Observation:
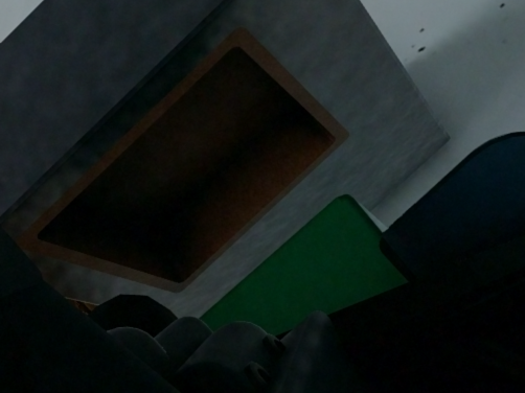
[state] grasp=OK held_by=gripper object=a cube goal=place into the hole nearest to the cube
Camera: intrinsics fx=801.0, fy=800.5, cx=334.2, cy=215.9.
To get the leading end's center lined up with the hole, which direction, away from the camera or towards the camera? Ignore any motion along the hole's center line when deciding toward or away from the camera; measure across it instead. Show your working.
Leading end at (292, 296), hole at (204, 182)
Gap along the axis ≈ 28.0 mm
Pushed straight in, it lands at (222, 204)
Its miss has a component of 28.8 px away from the camera
Scale that way ≈ 2.35 px/mm
Offset = 28.8 / 2.35 = 12.3 mm
Answer: Towards
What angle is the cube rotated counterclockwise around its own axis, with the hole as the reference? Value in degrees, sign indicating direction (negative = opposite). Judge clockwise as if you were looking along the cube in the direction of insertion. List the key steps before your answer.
Across its leading end, its midline runs from (206, 371) to (380, 220)
Matched to the hole, that would run from (208, 371) to (379, 219)
So it's rolled about 2° clockwise
Answer: -2
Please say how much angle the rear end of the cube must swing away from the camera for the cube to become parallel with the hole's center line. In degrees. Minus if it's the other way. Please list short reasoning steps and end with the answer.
If it were straight, the cube would be seen about 68° from end-on
It's seen about 69° from end-on
Its rear end leans 69 - 68 = 1° away from the camera, so its leading end points towards the camera
Answer: -1
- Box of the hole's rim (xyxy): [33, 43, 337, 284]
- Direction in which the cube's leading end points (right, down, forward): [-0.58, -0.71, 0.39]
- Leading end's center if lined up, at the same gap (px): (277, 279)
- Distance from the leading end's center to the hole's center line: 12.3 mm
